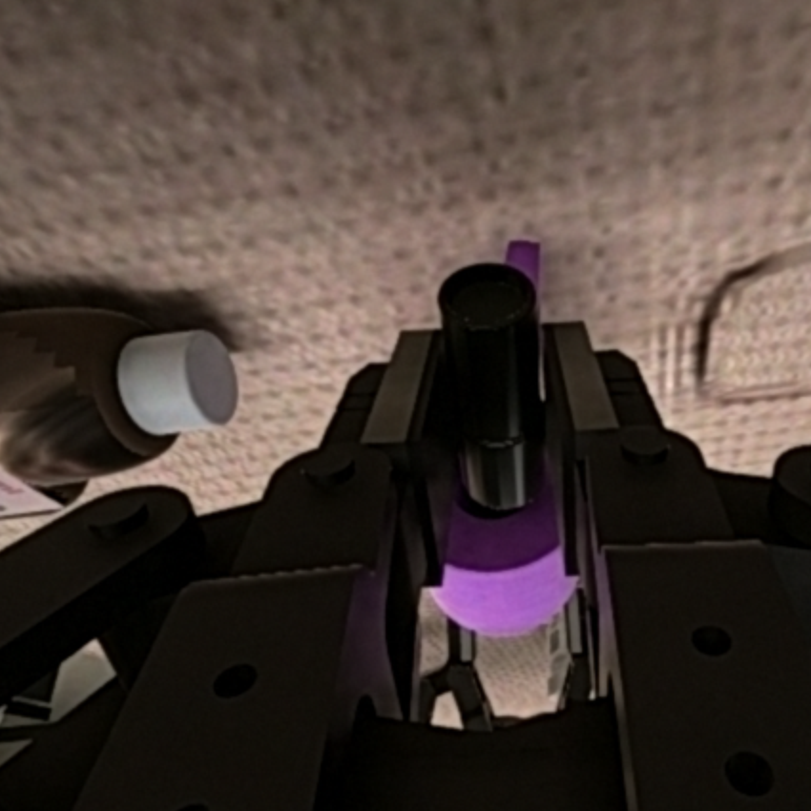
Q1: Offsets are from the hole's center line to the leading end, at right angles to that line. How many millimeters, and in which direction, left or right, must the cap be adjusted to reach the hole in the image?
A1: 3 mm, left
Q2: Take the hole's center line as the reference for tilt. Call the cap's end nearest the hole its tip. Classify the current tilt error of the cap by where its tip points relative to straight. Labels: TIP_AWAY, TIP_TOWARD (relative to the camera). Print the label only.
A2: TIP_TOWARD
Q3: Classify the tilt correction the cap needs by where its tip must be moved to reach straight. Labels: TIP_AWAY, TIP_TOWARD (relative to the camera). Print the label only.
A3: TIP_AWAY
